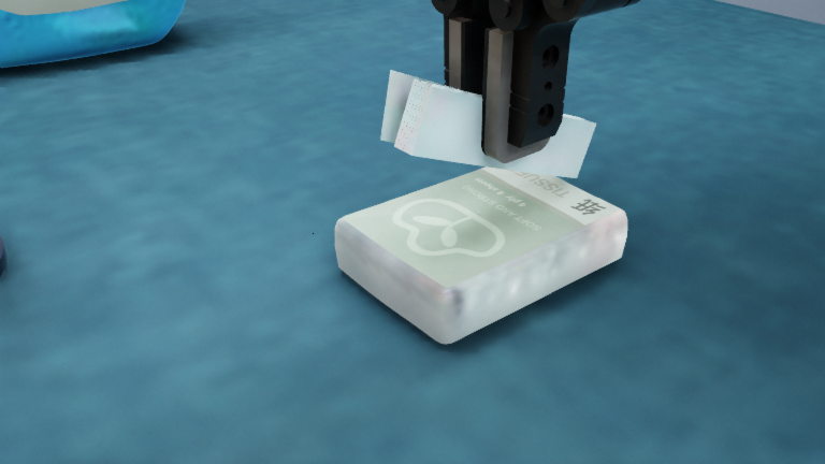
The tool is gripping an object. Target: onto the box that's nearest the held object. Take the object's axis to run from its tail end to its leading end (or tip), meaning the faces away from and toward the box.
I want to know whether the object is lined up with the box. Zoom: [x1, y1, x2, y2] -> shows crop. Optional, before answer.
[180, 0, 630, 450]
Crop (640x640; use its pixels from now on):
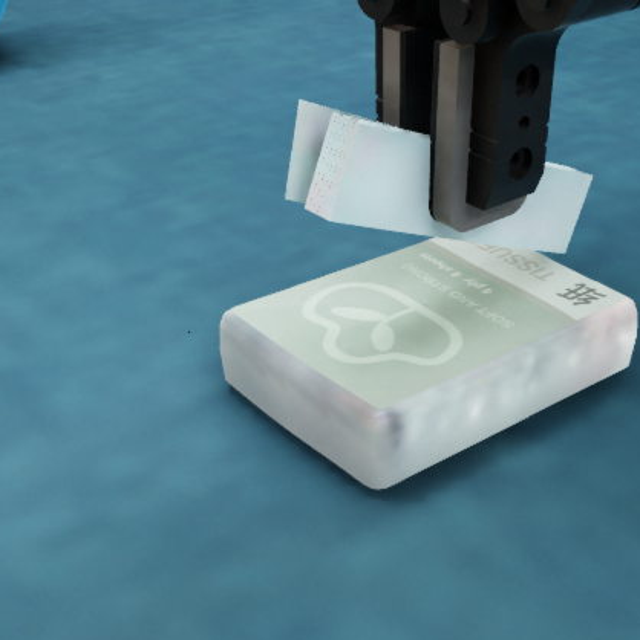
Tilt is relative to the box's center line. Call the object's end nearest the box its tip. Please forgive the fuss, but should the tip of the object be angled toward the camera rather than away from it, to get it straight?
No
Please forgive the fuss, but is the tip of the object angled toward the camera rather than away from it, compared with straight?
Yes
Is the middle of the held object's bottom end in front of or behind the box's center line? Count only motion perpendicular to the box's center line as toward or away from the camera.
Behind
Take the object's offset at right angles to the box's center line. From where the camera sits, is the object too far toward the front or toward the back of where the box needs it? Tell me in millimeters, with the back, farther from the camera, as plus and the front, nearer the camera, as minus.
+2 mm
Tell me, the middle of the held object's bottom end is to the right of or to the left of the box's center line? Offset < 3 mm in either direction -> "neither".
neither
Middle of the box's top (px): (432, 300)
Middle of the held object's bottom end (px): (443, 231)
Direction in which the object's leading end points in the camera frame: [-0.28, 0.93, 0.25]
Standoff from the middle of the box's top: 16 mm
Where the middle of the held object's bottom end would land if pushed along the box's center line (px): (439, 296)
